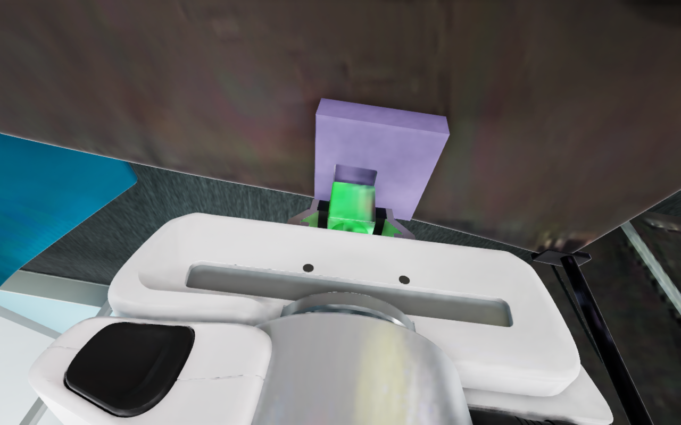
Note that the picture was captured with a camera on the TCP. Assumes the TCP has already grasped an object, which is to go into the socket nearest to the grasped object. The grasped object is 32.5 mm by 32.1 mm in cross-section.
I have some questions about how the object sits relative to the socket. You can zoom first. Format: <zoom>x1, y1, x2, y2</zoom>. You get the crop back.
<zoom>300, 140, 410, 250</zoom>
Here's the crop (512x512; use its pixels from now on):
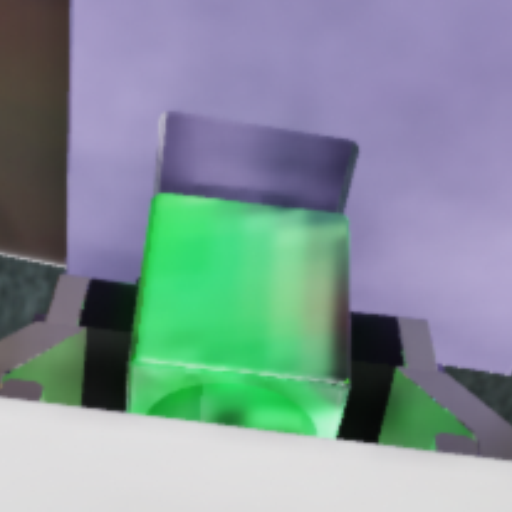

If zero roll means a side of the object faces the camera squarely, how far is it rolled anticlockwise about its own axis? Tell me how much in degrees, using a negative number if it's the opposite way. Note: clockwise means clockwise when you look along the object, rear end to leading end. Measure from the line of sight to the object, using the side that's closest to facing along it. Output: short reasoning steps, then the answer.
Across its leading end, its midline runs from (147, 256) to (336, 275)
Square to the camera, that would run from (147, 259) to (336, 272)
So it's rolled about 3° clockwise
Final answer: -3

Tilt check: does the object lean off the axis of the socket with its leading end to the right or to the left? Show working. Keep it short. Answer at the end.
Leading end at (241, 265)
30 mm back along its center line: (231, 410)
If it were straight, that would be at (220, 407)
The difference has a component of 11.3 px to the right
At about 6.5 px/mm, that's 11.3 / 6.5 = 1.7 mm
Its rear end leans asin(1.7 / 30) = 3° that way, so its leading end points to the left
Final answer: Left

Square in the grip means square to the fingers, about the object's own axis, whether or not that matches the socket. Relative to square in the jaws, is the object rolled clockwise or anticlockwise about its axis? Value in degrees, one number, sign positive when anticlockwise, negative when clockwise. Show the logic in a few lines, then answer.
Across its leading end, its midline runs from (147, 256) to (336, 275)
Square in the fingers, that would run from (147, 255) to (335, 276)
So it's rolled about 1° anticlockwise
Final answer: 1

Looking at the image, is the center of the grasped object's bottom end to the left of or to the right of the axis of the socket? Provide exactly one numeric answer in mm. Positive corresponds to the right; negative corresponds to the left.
0.5

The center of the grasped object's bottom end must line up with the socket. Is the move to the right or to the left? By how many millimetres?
0.5 mm left

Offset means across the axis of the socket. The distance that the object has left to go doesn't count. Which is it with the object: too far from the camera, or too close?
Too far from the camera, 3.4 mm.

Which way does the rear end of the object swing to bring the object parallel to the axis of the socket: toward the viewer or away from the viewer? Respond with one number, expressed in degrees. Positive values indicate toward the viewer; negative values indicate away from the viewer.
1

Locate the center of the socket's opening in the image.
(248, 198)

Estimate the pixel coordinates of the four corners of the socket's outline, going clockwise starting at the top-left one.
(160, 109), (361, 140), (327, 277), (148, 249)

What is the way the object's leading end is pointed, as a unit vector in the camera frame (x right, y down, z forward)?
[0.08, -0.78, 0.62]

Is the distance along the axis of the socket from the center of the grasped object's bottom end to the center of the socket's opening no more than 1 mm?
No

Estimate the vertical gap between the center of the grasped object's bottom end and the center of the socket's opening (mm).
12.8

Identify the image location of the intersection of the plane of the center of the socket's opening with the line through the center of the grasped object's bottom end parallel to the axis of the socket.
(249, 212)
